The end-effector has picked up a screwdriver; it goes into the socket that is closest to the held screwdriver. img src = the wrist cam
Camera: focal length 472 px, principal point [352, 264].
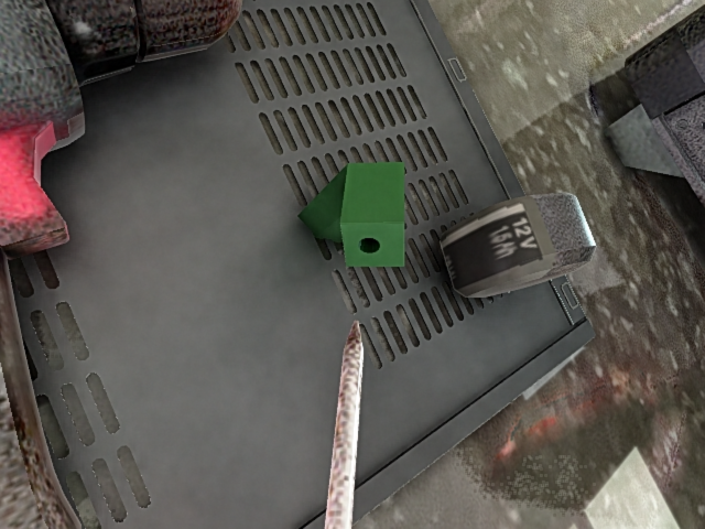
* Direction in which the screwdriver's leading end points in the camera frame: [0.08, -0.67, 0.74]

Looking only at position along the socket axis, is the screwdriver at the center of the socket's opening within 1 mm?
No
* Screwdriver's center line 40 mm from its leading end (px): [341, 478]

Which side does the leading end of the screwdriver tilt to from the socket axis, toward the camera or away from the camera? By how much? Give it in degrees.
Away, 7°
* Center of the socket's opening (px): [369, 245]
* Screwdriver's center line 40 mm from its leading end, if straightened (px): [342, 487]
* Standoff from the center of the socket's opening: 26.7 mm
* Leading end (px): [356, 321]
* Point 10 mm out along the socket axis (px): [367, 271]

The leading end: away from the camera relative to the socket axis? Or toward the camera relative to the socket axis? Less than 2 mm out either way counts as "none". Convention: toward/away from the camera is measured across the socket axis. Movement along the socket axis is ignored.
none
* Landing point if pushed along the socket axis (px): [362, 246]
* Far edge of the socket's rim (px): [368, 253]
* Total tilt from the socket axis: 7°
